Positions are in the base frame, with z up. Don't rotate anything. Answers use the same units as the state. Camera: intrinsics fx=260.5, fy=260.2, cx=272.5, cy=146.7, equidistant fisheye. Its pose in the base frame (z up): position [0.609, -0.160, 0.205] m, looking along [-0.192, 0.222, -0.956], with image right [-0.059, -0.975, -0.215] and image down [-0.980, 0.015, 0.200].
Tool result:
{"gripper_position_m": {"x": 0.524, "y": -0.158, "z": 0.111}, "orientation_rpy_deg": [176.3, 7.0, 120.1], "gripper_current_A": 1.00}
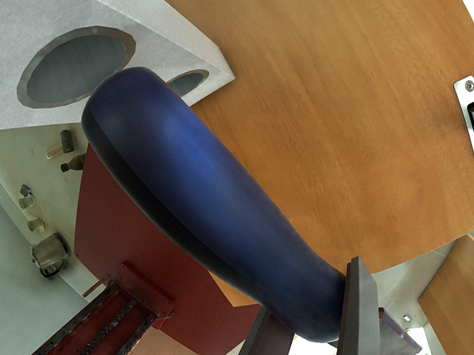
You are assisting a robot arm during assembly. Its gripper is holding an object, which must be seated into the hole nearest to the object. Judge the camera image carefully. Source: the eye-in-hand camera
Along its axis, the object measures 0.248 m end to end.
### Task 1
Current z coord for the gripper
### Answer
0.111
